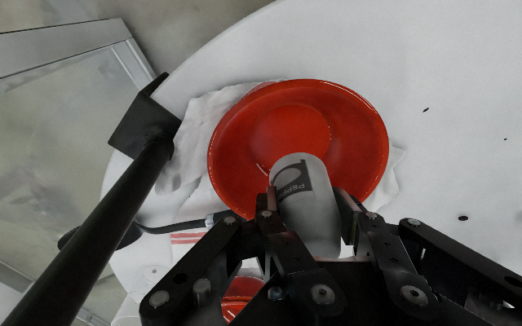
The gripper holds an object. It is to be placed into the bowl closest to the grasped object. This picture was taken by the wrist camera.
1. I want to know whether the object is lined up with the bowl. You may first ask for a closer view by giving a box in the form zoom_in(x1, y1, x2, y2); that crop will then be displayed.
zoom_in(140, 0, 460, 320)
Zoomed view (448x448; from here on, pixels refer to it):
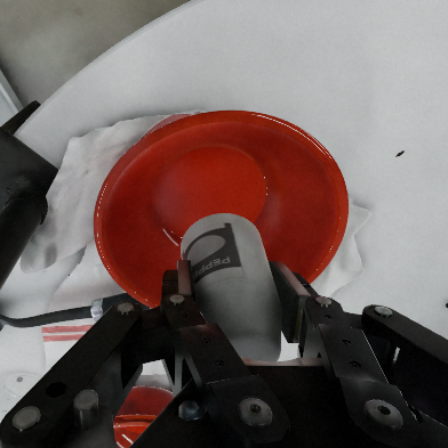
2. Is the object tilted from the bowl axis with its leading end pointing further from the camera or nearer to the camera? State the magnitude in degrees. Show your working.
Leading end at (220, 247)
50 mm back along its center line: (235, 316)
If it were straight, that would be at (234, 317)
The difference has a component of 1.2 px nearer to the camera
At about 1.55 px/mm, that's 1.2 / 1.55 = 0.8 mm
Its back end leans asin(0.8 / 50) = 1° that way, so its leading end points further from the camera
So: further, 1°
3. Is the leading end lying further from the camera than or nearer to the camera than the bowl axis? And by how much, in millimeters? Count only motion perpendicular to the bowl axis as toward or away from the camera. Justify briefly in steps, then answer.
Leading end at (220, 247), bowl at (218, 238)
Gap along the axis ≈ 30.2 mm
Pushed straight in, it lands at (214, 217)
Its miss has a component of 20.6 px nearer to the camera
Scale that way ≈ 1.27 px/mm
Offset = 20.6 / 1.27 = 16.2 mm
So: nearer, 16.2 mm
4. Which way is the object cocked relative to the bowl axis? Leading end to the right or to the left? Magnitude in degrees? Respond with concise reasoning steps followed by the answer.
Leading end at (220, 247)
50 mm back along its center line: (235, 316)
If it were straight, that would be at (234, 317)
The difference has a component of 1.5 px to the right
At about 2.34 px/mm, that's 1.5 / 2.34 = 0.6 mm
Its back end leans asin(0.6 / 50) = 1° that way, so its leading end points to the left
So: left, 1°
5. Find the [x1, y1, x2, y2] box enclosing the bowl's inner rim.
[102, 121, 339, 316]
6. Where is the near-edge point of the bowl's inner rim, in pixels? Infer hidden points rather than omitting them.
(196, 125)
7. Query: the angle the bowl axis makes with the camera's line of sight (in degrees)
37°
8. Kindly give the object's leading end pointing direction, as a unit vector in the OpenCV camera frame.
[0.00, -0.55, 0.84]
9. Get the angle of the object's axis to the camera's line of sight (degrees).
37°
